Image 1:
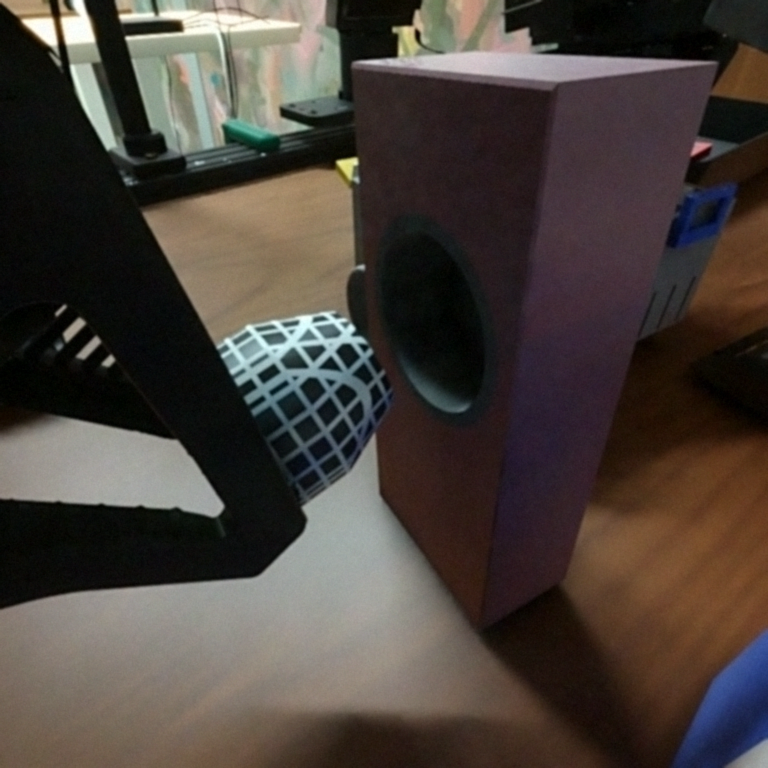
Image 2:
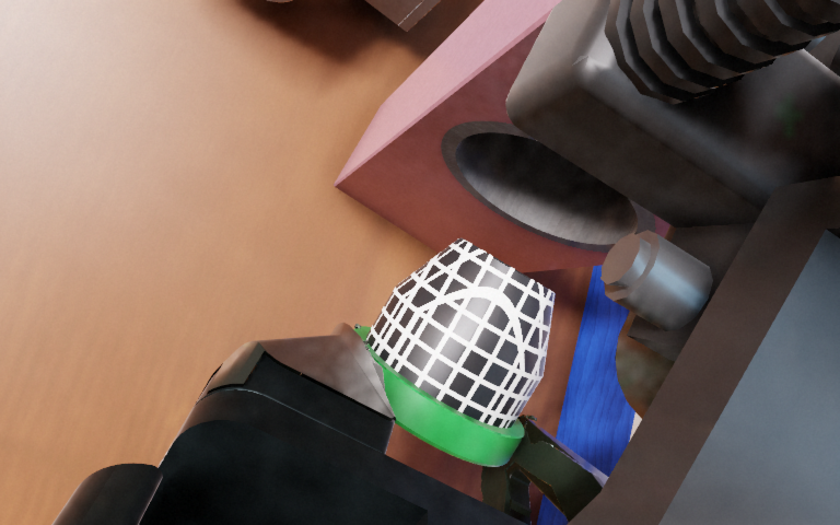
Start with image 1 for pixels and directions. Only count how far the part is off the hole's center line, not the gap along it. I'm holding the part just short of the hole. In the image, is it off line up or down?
down
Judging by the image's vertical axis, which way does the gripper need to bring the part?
Up
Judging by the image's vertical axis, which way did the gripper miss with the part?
Down
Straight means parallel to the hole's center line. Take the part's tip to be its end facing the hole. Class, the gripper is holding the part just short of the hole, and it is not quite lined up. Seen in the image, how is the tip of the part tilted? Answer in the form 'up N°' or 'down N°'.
up 15°
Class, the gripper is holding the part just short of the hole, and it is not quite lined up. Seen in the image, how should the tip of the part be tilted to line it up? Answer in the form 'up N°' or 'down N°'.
down 15°
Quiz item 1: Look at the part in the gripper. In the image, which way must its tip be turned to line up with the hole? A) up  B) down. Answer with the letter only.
B
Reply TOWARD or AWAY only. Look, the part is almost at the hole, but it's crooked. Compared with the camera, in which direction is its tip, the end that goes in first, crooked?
TOWARD
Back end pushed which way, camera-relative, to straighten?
Toward the camera.
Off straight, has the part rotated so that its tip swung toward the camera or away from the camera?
Toward the camera
